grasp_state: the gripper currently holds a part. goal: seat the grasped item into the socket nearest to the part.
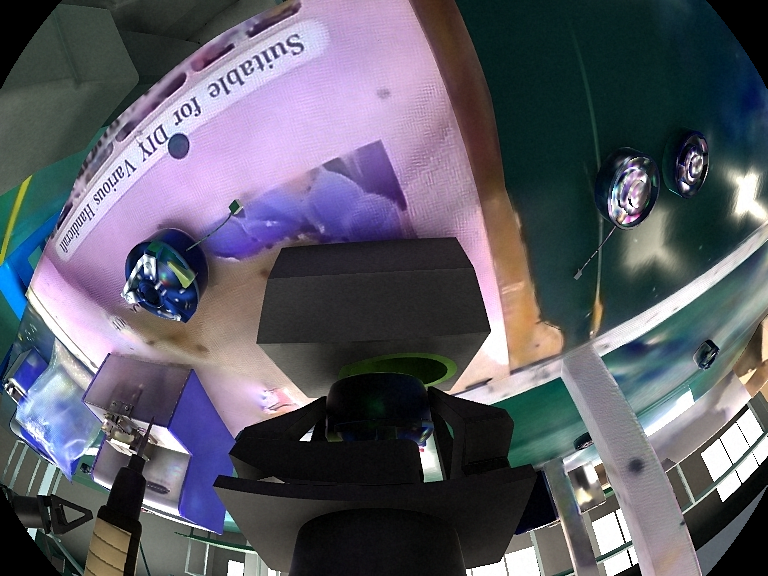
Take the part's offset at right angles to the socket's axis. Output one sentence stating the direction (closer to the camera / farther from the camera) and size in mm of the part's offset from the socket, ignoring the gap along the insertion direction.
The part is 8 mm closer to the camera.
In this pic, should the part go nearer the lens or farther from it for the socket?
Farther
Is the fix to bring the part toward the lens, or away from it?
Away from the lens, 8 mm.
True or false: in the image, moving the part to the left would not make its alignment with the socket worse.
False
